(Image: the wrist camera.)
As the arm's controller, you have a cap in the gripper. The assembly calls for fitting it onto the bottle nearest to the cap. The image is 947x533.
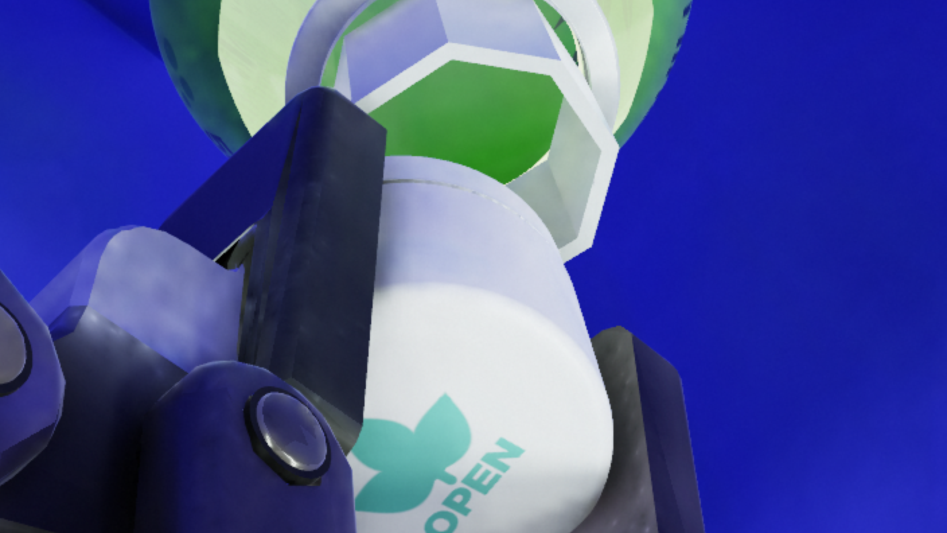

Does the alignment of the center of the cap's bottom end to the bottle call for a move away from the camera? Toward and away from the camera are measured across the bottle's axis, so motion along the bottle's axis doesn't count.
no
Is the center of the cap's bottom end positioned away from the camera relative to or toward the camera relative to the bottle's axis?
away
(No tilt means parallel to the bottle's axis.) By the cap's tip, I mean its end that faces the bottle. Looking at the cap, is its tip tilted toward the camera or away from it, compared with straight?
toward
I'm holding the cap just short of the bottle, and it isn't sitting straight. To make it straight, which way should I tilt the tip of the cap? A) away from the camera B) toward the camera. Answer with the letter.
A
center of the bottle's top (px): [475, 177]
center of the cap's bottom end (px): [393, 310]
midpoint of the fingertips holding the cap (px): [419, 292]
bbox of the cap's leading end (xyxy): [218, 153, 566, 453]
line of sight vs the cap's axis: 32°
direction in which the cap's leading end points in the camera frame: [-0.03, -0.46, 0.89]
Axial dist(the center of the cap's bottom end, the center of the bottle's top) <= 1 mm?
no
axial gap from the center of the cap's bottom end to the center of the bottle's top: 4.6 mm
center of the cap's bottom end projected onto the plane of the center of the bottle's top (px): [389, 285]
